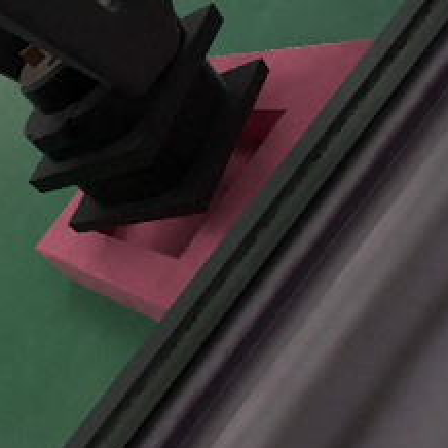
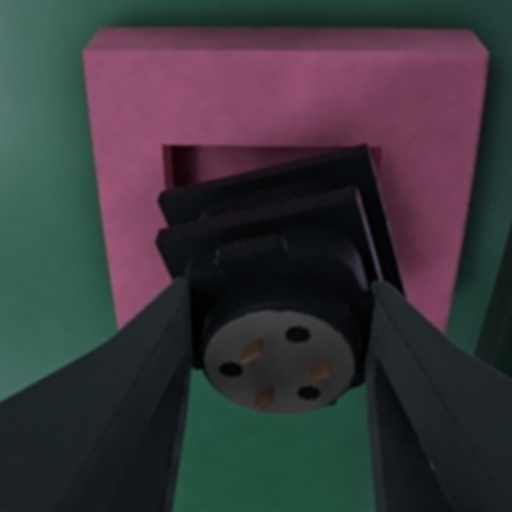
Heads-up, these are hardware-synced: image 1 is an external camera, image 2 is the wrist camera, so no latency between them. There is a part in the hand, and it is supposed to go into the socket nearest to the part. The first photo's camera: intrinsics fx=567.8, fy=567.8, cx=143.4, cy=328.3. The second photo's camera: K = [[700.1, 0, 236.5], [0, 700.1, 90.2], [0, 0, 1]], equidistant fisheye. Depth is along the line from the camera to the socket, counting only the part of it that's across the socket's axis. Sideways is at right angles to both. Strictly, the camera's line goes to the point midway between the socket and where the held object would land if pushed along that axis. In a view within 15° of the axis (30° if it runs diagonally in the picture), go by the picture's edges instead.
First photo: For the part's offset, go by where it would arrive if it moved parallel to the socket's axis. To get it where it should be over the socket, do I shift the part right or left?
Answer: left

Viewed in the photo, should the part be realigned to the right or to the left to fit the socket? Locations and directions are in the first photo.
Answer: Left

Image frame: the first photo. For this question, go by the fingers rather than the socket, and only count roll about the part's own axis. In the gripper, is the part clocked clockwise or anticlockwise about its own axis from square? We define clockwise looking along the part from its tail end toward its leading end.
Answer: Anticlockwise

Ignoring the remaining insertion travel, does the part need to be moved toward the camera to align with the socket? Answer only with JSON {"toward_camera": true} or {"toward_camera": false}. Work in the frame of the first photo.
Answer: {"toward_camera": false}

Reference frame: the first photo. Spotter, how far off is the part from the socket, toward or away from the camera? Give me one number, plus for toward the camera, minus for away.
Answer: +3.5 mm

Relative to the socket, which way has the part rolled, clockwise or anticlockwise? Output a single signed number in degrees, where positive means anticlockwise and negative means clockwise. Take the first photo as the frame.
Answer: +17

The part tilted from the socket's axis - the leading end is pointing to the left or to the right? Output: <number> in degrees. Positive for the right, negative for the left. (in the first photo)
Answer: +1

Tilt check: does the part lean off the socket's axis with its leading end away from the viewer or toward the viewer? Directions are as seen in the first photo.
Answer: Toward

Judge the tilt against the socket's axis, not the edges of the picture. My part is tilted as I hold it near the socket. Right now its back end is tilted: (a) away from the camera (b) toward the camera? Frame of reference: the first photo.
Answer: a
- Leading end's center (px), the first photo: (167, 157)
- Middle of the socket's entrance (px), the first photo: (172, 174)
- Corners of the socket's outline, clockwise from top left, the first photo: (167, 109), (287, 109), (178, 259), (79, 226)
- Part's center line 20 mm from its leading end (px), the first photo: (113, 94)
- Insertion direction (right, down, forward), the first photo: [0.59, 0.51, 0.62]
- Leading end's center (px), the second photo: (288, 248)
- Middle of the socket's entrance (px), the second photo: (271, 231)
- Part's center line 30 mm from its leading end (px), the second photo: (281, 345)
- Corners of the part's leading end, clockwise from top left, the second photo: (159, 190), (367, 141), (407, 297), (222, 333)
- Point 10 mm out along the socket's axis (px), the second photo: (270, 258)
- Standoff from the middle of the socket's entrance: 6.2 mm
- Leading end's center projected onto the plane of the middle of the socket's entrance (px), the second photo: (288, 231)
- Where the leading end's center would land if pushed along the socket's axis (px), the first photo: (181, 175)
